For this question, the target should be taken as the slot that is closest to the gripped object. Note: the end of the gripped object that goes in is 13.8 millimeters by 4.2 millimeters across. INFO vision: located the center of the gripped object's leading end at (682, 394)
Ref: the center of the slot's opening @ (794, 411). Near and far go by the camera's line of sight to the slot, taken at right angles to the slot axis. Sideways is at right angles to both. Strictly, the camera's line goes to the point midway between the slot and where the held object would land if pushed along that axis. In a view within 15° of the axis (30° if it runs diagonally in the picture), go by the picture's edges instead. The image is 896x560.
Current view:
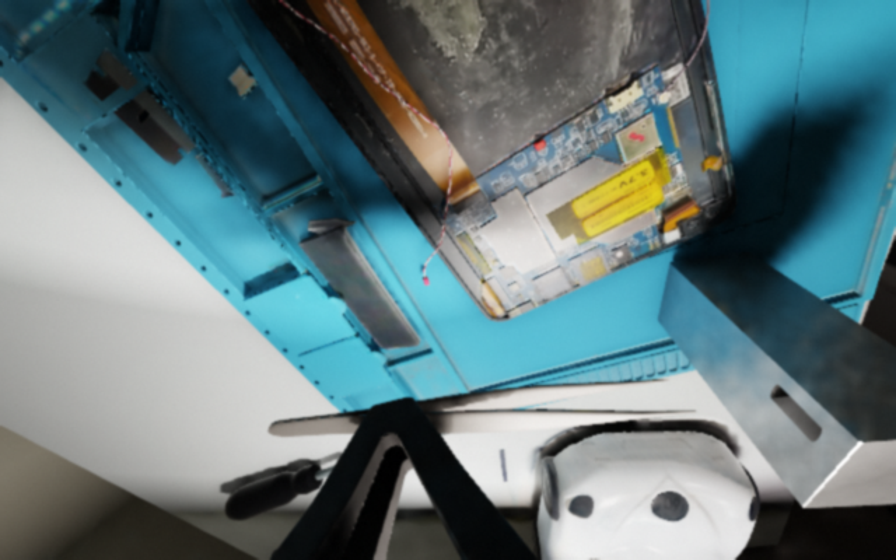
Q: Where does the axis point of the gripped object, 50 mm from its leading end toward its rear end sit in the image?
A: (517, 409)
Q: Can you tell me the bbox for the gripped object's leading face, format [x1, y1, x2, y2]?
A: [668, 378, 696, 413]
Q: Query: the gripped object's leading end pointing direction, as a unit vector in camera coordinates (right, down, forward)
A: [0.99, -0.13, -0.09]
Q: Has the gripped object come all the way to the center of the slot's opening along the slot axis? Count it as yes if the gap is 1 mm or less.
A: no
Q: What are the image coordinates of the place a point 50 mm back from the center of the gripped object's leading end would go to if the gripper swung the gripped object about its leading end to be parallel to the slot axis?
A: (517, 409)
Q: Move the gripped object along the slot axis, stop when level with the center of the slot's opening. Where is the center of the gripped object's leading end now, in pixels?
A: (798, 384)
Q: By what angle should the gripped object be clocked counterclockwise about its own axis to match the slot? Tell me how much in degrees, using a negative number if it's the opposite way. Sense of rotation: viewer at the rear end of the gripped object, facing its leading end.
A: -9
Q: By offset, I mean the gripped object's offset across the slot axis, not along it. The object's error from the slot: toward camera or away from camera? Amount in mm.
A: Toward camera, 6.5 mm.
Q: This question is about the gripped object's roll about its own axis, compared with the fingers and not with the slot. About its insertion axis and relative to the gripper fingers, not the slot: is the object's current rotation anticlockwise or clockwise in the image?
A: anticlockwise
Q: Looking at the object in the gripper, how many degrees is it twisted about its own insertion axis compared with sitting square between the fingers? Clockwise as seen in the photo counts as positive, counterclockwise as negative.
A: -6°
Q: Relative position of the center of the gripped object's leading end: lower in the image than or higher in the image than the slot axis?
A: higher
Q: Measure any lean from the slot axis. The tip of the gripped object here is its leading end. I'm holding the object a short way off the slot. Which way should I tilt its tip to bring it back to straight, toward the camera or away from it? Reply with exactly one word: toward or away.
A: toward
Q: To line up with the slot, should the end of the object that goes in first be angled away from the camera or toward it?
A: toward
